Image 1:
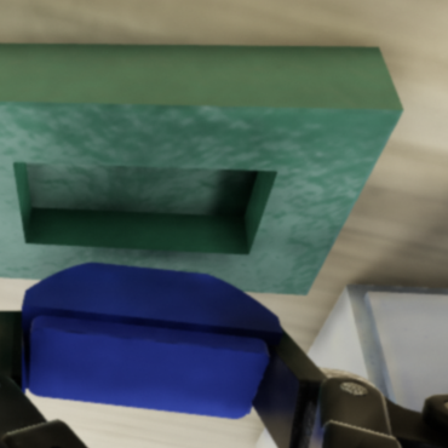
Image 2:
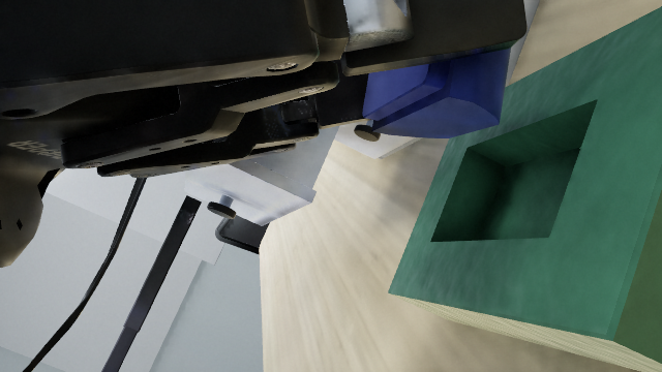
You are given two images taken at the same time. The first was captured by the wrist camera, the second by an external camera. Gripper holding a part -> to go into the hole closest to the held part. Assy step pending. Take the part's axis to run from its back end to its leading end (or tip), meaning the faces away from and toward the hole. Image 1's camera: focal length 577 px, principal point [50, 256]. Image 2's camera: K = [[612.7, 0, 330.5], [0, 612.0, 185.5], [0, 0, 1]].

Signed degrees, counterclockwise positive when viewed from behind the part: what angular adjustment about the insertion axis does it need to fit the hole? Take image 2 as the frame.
+5

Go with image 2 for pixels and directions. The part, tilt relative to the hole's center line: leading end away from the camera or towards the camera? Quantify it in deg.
Away, 5 deg

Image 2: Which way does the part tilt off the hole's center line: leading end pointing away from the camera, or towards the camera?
Away

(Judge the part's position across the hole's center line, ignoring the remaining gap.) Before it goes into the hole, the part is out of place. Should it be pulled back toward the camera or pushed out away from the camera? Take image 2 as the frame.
Pulled back

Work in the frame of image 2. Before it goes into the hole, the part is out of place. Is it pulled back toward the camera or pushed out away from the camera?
Pushed out

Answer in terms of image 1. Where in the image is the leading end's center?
[140, 310]

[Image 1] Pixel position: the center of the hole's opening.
[137, 211]

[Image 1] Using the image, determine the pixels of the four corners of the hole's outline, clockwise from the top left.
[12, 162], [277, 171], [248, 254], [25, 243]

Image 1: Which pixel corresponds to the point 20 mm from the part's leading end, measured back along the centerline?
[141, 363]

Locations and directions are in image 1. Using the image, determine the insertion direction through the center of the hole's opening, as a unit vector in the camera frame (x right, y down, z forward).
[0.11, -0.79, 0.60]

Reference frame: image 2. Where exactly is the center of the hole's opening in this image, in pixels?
[499, 183]

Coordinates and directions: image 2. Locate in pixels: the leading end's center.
[480, 74]

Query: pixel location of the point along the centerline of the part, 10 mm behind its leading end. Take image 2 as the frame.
[446, 66]

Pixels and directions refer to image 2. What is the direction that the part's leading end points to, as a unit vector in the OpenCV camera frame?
[0.97, 0.18, 0.19]

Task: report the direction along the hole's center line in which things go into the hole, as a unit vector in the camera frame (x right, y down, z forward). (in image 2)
[0.89, 0.42, 0.16]

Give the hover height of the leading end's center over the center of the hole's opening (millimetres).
14.9 mm

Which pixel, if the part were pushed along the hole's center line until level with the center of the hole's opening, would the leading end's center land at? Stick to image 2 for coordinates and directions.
[526, 98]

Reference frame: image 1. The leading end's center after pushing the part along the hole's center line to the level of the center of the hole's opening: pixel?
[141, 269]

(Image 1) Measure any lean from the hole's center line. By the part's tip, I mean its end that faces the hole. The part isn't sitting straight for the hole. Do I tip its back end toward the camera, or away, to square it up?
Away
